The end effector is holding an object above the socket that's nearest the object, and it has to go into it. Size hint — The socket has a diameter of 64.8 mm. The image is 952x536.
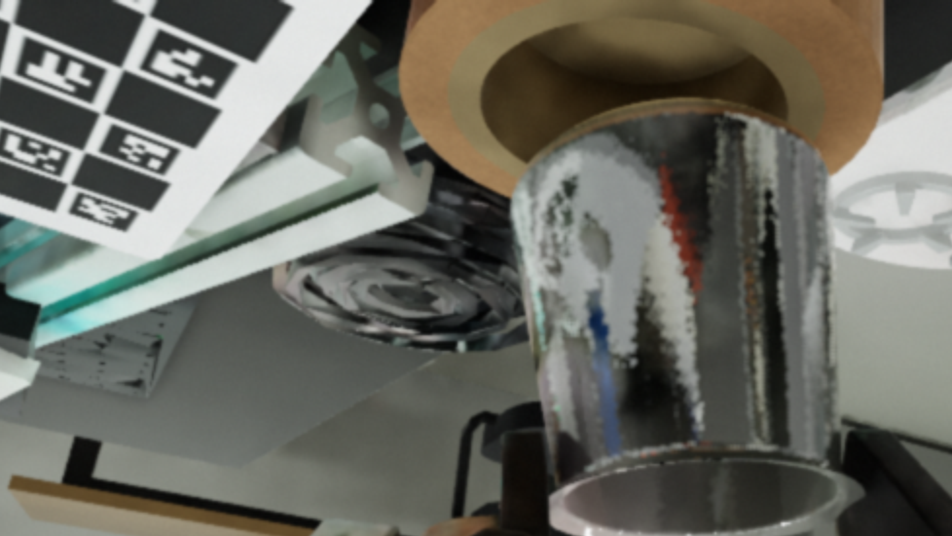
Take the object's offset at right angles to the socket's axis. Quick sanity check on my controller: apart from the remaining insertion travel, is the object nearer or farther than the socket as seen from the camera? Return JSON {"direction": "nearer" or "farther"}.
{"direction": "nearer"}
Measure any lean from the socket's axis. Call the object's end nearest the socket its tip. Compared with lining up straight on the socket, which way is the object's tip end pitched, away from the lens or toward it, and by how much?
Away from the lens, 6°
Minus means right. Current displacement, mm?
-8 mm
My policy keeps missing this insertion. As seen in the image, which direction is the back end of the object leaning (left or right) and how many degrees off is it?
Right, 8 degrees
